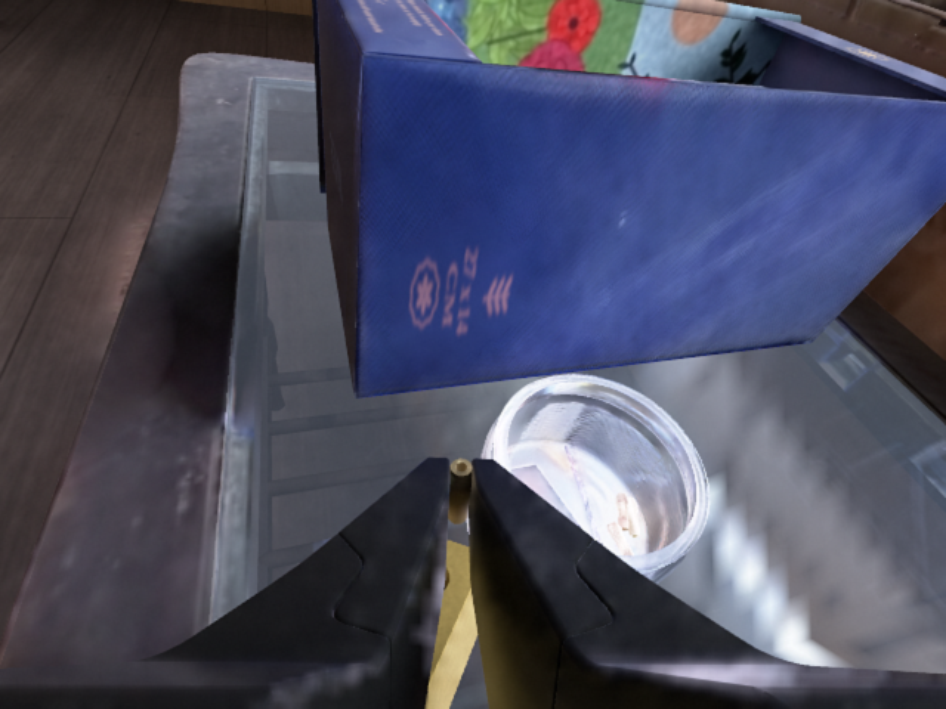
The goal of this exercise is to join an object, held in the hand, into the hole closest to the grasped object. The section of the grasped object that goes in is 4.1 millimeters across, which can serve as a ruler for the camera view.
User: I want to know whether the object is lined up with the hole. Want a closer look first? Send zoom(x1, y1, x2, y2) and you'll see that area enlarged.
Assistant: zoom(340, 420, 560, 640)
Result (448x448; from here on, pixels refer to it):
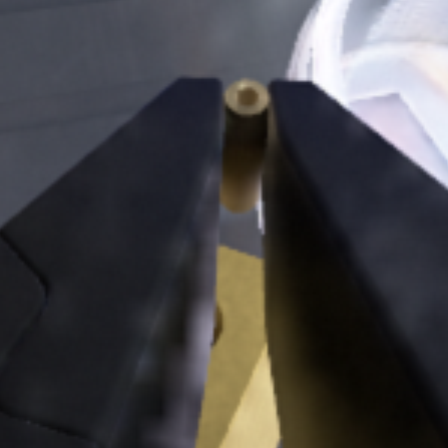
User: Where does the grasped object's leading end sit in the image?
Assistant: (238, 196)
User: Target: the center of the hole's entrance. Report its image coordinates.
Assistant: (179, 321)
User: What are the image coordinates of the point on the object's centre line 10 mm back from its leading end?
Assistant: (243, 134)
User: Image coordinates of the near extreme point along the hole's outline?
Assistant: (176, 360)
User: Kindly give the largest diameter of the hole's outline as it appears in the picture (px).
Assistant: 88
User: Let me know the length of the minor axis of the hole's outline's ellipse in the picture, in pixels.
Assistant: 74
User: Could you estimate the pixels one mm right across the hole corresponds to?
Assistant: 9.7
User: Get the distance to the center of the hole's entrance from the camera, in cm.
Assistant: 11.2 cm
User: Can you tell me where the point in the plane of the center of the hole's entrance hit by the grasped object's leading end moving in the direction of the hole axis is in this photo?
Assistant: (229, 320)
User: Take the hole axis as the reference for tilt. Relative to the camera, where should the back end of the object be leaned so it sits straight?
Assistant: Away from the camera
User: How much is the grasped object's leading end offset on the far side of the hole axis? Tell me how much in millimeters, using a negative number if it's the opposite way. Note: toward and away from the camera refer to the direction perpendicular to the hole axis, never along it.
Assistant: 0.4
